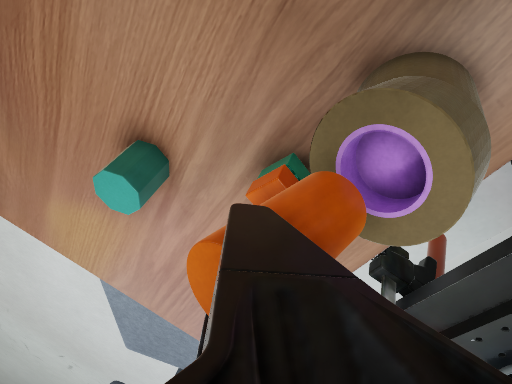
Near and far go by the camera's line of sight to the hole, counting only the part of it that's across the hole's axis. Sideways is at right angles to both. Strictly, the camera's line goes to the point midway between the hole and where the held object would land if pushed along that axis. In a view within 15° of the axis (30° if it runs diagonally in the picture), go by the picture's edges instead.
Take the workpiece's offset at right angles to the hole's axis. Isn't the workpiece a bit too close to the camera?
No
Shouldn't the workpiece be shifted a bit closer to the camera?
Yes
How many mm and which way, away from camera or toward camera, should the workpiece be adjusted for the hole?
14.6 mm toward the camera.
